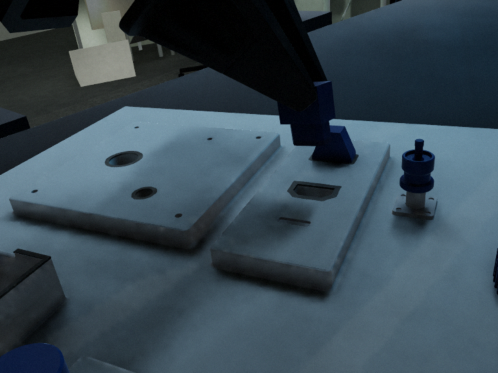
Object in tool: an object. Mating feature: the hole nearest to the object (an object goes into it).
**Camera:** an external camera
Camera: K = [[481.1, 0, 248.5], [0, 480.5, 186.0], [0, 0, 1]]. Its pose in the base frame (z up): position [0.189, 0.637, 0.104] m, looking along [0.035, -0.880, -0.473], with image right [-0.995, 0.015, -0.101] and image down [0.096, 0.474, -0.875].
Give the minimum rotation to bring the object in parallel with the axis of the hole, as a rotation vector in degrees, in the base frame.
[-10, -3, 0]
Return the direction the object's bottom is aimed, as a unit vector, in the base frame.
[-0.06, 0.18, -0.98]
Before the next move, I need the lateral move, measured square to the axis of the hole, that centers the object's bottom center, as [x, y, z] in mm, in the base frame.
[0.1, 0.1, 0.0]
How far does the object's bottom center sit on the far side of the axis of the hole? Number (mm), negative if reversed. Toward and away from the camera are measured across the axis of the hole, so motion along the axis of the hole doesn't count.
+0.1
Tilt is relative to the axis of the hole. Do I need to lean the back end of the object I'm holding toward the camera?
Yes.
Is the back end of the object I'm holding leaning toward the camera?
No.
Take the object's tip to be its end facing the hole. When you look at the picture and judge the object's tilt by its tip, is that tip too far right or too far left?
The tip is too far right.
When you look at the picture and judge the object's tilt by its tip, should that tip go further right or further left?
The tip should go further left.
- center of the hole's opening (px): (312, 190)
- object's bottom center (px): (310, 143)
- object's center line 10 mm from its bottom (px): (308, 121)
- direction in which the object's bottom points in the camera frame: [0.16, 0.94, 0.30]
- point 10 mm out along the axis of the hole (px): (312, 171)
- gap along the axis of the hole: 24.1 mm
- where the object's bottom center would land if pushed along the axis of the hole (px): (313, 190)
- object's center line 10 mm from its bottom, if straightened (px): (310, 122)
